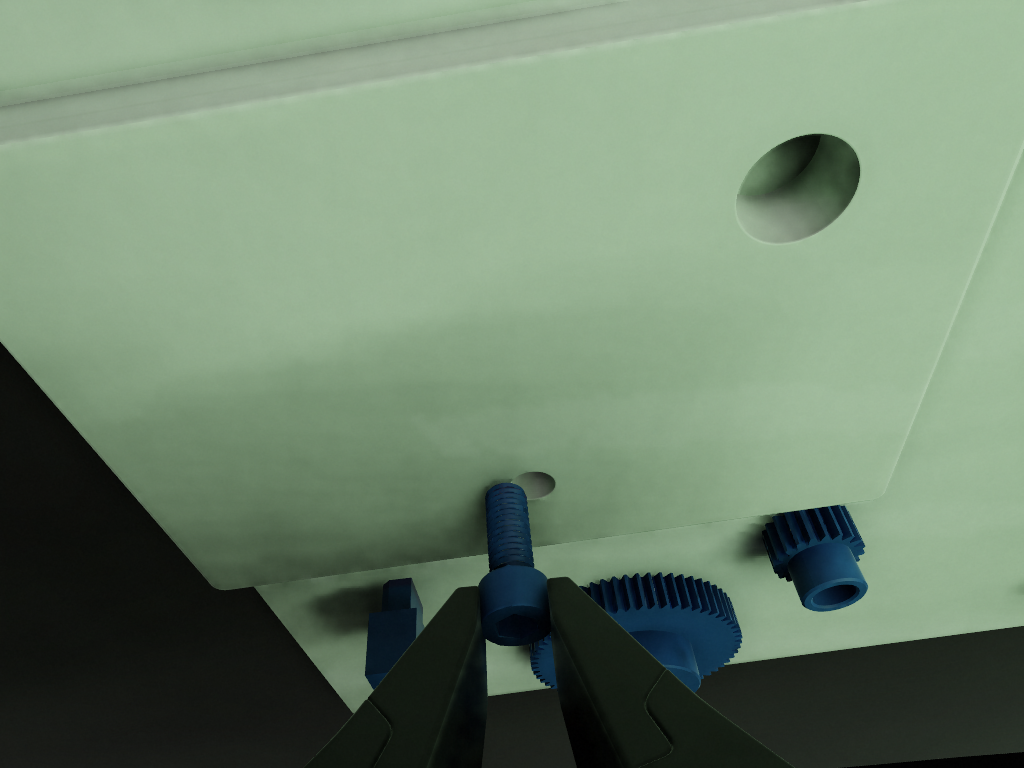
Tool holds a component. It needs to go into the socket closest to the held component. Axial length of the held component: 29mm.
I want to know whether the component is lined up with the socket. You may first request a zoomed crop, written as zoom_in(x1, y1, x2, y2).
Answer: zoom_in(410, 450, 630, 670)
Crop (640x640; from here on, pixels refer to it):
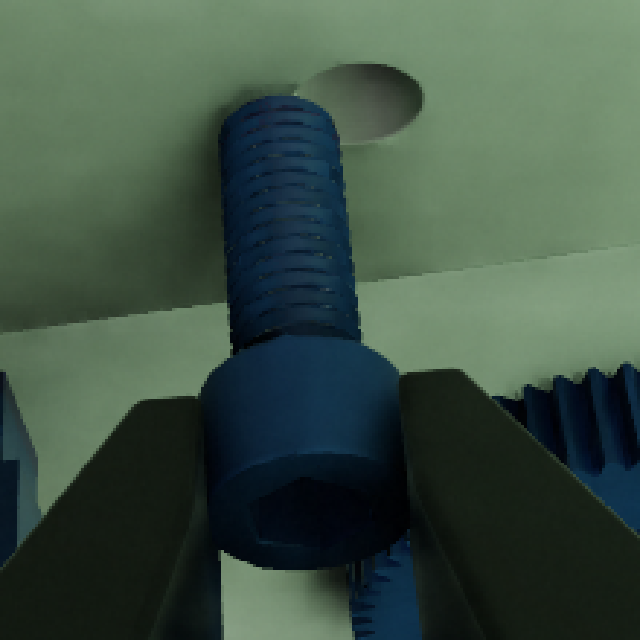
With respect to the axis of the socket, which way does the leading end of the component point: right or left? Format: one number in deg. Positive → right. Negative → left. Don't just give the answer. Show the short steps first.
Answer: Leading end at [278, 135]
20 mm back along its center line: [301, 388]
If it were straight, that would be at [301, 402]
The difference has a component of 1.9 px right
At about 16.48 px/mm, that's 1.9 / 16.48 = 0.1 mm
Its back end leans asin(0.1 / 20) = 0° that way
Answer: 0
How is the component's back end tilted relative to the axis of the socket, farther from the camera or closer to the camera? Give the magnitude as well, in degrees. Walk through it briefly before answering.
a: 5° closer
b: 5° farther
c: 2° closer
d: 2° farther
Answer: Leading end at [278, 135]
20 mm back along its center line: [301, 388]
If it were straight, that would be at [301, 402]
The difference has a component of 13.7 px closer to the camera
At about 8.35 px/mm, that's 13.7 / 8.35 = 1.6 mm
Its back end leans asin(1.6 / 20) = 5° that way, so its leading end points farther from the camera
Answer: a
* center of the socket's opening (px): [356, 106]
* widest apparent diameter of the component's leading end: 121 px
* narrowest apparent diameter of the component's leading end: 80 px
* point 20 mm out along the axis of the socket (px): [387, 367]
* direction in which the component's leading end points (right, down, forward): [-0.08, -0.64, 0.76]
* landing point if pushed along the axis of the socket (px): [276, 111]
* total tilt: 5°
